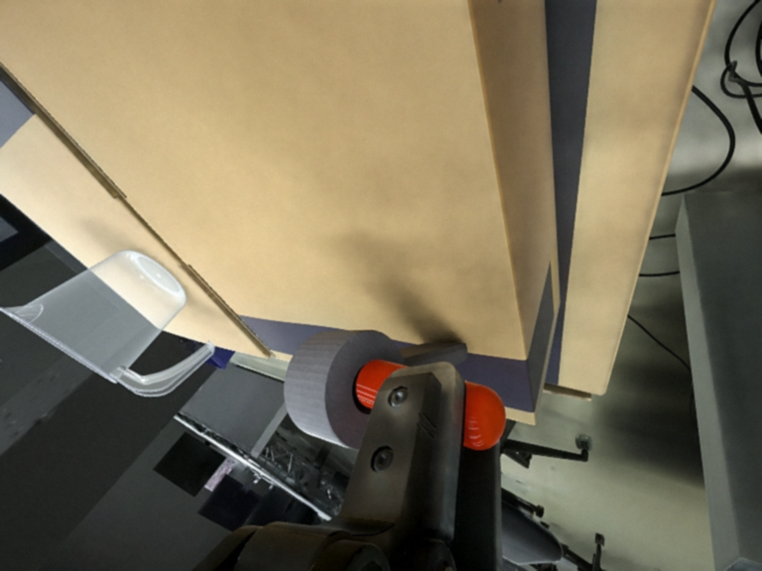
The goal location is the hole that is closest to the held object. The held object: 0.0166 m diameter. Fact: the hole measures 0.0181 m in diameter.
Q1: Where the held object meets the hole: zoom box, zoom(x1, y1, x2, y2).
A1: zoom(300, 270, 540, 510)
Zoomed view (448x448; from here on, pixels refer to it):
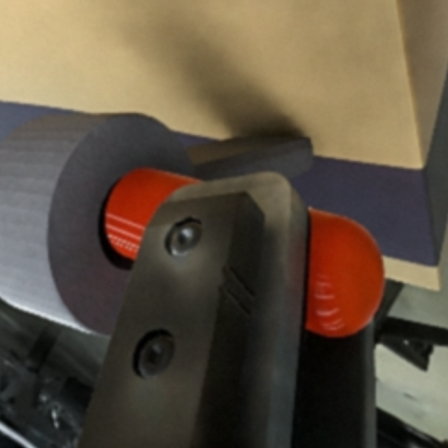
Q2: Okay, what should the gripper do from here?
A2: Tilt the held object's back end 7° up in the image and 3° away from the camera, pivoting on its leading end. Shift the held object 1.9 mm down in the image and 1.5 mm away from the camera. Then slide it straight in.
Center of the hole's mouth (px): [133, 220]
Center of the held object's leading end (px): [138, 211]
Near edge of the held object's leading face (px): [105, 206]
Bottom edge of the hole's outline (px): [126, 270]
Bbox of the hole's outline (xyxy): [97, 173, 164, 270]
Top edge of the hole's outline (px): [139, 173]
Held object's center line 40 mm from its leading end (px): [319, 270]
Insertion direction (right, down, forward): [-0.72, 0.11, 0.69]
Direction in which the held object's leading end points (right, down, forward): [-0.66, 0.01, 0.75]
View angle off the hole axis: 45°
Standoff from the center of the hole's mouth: 2.7 mm
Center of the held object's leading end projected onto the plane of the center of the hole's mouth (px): [129, 210]
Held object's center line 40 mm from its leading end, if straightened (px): [330, 236]
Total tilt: 8°
